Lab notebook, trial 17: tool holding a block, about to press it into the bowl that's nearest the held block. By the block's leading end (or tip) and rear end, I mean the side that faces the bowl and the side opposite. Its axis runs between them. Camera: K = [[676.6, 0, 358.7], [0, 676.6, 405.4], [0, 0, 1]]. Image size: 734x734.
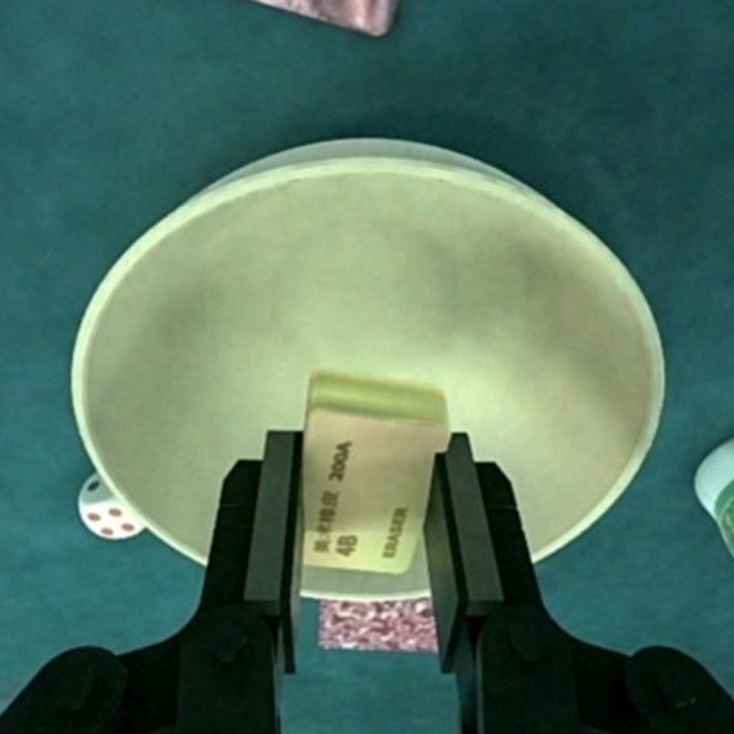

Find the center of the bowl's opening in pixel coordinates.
[367, 442]
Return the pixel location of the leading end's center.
[362, 454]
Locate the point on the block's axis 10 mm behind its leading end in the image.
[363, 491]
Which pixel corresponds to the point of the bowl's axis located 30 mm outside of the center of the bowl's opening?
[367, 566]
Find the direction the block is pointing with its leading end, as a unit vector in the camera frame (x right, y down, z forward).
[-0.01, -0.64, 0.77]
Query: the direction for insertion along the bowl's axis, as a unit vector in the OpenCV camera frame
[0.00, -0.66, 0.75]
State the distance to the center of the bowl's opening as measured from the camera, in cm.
13.8 cm
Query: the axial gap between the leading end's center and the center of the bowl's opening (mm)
2.2
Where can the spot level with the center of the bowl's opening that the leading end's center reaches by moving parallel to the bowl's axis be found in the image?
[362, 447]
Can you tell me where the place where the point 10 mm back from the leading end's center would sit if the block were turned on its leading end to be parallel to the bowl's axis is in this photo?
[362, 492]
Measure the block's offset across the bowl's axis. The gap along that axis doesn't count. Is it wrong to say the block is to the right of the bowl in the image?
Yes
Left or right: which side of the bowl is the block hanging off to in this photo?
left
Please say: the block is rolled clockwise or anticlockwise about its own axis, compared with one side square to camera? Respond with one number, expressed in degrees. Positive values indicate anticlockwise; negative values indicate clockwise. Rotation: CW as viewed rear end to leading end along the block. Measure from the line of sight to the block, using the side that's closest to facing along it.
-9
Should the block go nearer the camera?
Yes
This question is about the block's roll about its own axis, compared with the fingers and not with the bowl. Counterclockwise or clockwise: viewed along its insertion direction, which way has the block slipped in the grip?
It has slipped clockwise in the grip.
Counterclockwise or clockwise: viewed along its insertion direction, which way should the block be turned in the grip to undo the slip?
It should be turned counterclockwise in the grip.
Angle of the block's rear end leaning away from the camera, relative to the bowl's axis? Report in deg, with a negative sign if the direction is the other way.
-1
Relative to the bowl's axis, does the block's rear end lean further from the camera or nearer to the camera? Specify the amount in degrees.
1° nearer
